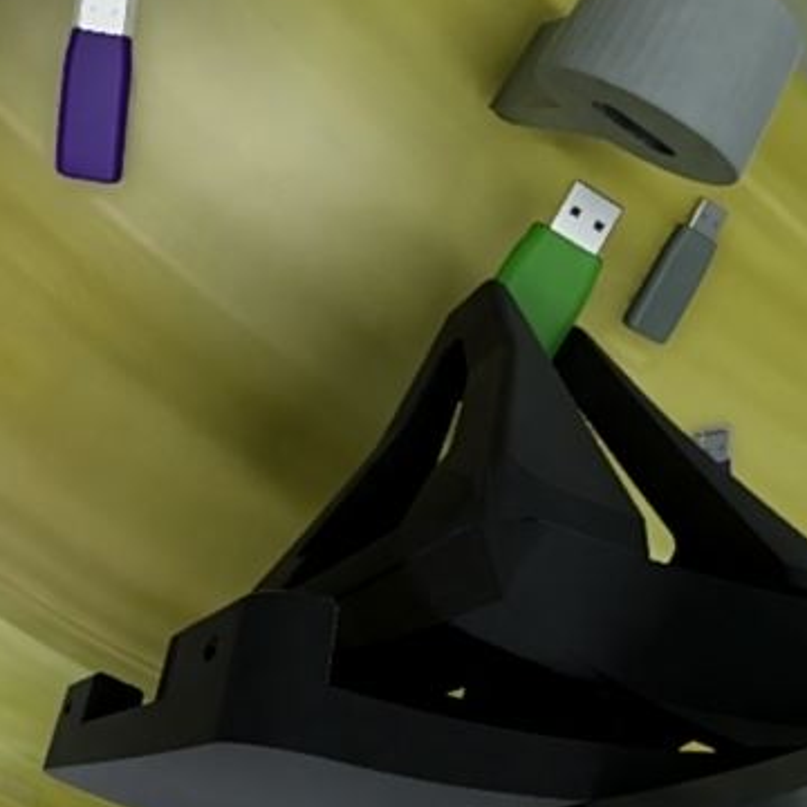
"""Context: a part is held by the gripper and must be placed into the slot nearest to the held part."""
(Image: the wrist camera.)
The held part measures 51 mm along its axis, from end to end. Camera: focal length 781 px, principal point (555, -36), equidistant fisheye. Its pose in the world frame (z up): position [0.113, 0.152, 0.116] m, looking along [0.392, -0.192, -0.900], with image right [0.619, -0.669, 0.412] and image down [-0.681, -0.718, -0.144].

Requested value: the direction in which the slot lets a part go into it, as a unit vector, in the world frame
[0.99, 0.16, 0.00]

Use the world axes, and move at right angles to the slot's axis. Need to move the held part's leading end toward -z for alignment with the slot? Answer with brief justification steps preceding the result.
Move to the right ≈ -0.1 mm, along [0.14, -0.88, 0.46]
Move further from the camera ≈ -4.7 mm, along [0.07, -0.45, -0.89]
z: -0.1 × 0.46 + -4.7 × -0.89 = 4.1 mm
Final answer: No

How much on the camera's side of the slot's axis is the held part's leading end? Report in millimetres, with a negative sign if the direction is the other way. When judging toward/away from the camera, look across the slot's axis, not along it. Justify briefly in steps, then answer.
Leading end at (598, 193), slot at (634, 129)
Gap along the axis ≈ 14.3 mm
Pushed straight in, it lands at (632, 134)
Its miss has a component of 5.2 px further from the camera
Scale that way ≈ 1.12 px/mm
Offset = 5.2 / 1.12 = 4.6 mm
Final answer: -4.6

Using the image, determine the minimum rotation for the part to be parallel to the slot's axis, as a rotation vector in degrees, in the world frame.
[0, -1, 0]

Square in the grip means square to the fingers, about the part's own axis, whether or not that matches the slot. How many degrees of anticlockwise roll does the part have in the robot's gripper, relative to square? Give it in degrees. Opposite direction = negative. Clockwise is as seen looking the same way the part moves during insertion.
9

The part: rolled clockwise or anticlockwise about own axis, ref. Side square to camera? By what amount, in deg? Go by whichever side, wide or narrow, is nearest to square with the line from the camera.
Clockwise, 18 degrees

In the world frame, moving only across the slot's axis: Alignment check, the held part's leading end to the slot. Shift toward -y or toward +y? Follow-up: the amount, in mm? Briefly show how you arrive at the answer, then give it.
Move to the right ≈ -0.1 mm, along [0.14, -0.88, 0.46]
Move further from the camera ≈ -4.7 mm, along [0.07, -0.45, -0.89]
y: -0.1 × -0.88 + -4.7 × -0.45 = 2.2 mm
Final answer: +y, 2.2 mm
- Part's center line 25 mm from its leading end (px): (535, 298)
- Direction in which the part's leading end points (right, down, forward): [0.51, -0.78, 0.37]
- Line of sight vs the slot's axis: 77 degrees
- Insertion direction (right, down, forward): [0.51, -0.78, 0.36]
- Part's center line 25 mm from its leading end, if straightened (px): (535, 298)
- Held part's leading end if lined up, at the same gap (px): (599, 190)
